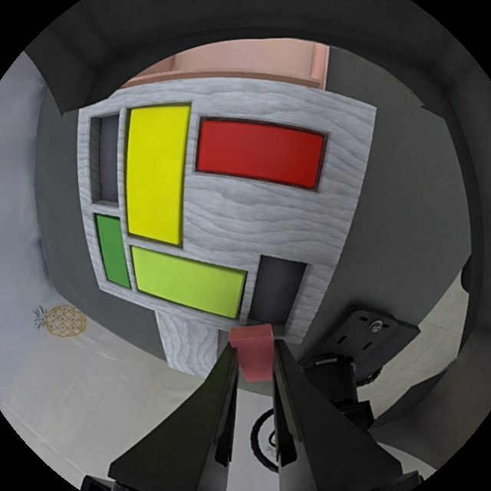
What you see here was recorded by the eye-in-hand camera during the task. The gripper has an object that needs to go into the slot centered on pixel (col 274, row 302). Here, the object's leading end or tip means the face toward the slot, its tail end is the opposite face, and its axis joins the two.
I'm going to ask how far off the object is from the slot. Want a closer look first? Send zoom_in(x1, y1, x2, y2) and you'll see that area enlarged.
zoom_in(190, 180, 390, 380)
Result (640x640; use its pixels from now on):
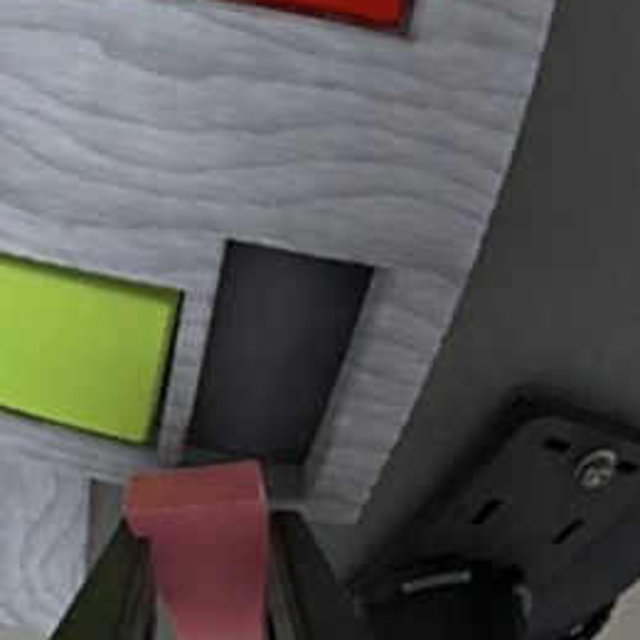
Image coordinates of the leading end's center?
(215, 549)
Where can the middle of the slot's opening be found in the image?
(271, 391)
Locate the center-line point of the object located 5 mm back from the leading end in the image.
(215, 573)
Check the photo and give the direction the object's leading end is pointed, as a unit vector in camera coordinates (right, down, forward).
[0.03, -0.43, 0.90]
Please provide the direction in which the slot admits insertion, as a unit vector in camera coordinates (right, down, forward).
[0.16, -0.43, 0.89]
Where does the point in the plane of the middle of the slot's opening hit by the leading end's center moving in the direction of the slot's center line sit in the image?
(220, 514)
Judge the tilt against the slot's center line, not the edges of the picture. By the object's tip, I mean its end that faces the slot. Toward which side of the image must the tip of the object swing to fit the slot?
Right
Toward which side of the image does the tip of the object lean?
Left
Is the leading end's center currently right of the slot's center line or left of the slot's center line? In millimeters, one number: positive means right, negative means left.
-6
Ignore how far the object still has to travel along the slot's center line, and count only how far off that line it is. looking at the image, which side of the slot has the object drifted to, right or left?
left
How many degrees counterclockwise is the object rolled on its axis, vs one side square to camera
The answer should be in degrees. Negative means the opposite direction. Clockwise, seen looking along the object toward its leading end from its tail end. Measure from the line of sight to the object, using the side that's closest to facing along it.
9
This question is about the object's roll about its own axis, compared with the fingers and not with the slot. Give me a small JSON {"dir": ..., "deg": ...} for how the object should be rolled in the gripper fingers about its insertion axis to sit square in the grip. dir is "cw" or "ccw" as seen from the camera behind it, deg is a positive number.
{"dir": "cw", "deg": 10}
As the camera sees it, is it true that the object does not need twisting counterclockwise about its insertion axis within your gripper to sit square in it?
Yes
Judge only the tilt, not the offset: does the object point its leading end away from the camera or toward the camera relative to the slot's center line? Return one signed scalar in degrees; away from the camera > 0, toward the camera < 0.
1
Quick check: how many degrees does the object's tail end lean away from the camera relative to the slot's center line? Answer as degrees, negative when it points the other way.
-1
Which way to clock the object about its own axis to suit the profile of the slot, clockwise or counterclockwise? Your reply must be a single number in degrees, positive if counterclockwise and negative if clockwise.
-19
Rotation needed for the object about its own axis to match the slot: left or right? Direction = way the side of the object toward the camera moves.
Right
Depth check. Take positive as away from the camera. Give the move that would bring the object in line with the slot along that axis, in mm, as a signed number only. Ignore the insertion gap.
-30
